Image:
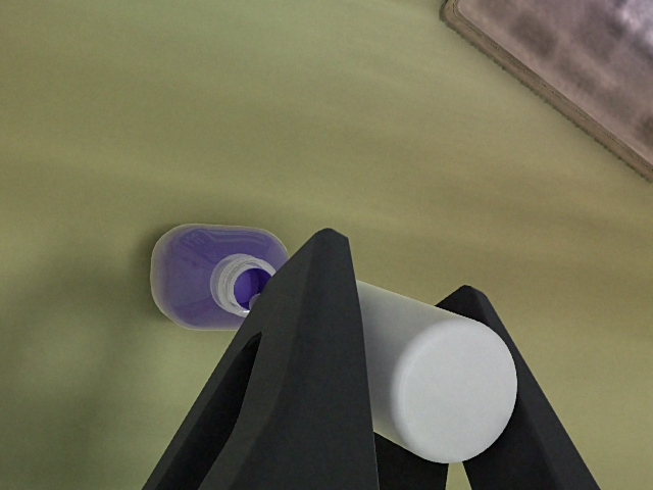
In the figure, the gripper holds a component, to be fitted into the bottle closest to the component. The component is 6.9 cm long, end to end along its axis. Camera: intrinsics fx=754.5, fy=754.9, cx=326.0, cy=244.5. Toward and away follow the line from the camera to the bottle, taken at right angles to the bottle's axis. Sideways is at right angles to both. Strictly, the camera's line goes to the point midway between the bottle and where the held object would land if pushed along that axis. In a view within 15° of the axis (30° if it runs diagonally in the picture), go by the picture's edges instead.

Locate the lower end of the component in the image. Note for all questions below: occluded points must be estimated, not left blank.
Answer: [257, 303]
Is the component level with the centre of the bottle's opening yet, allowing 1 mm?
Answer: No
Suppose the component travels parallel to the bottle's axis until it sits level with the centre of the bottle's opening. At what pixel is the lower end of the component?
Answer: [225, 289]
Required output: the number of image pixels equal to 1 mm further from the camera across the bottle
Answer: 4.5
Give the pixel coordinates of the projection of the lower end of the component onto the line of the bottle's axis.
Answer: [291, 303]
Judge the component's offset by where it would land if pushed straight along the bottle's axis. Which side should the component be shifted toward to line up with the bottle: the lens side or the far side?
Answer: the far side
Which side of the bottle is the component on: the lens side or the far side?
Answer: the lens side
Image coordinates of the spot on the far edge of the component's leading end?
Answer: [267, 307]
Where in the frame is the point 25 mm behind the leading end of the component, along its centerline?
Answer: [304, 324]
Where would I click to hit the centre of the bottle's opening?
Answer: [255, 289]
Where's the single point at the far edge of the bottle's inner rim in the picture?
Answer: [273, 297]
